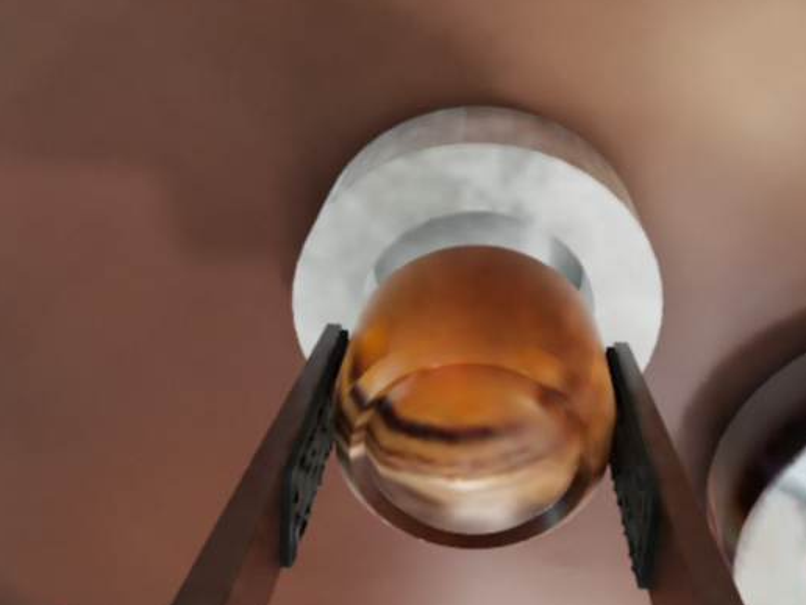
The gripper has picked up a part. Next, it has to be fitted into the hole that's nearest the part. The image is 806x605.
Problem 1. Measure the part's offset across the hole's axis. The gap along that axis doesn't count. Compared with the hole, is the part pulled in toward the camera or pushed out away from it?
Pulled in

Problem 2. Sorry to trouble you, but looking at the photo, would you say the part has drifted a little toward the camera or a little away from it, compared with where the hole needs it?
toward

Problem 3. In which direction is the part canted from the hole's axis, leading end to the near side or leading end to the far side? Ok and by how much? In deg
Near side, 1 degree
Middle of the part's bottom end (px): [477, 342]
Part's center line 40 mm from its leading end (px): [471, 465]
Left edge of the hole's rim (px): [360, 312]
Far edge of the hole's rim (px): [475, 409]
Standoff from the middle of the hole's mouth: 20.2 mm
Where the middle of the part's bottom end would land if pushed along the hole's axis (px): [478, 298]
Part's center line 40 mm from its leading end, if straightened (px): [474, 463]
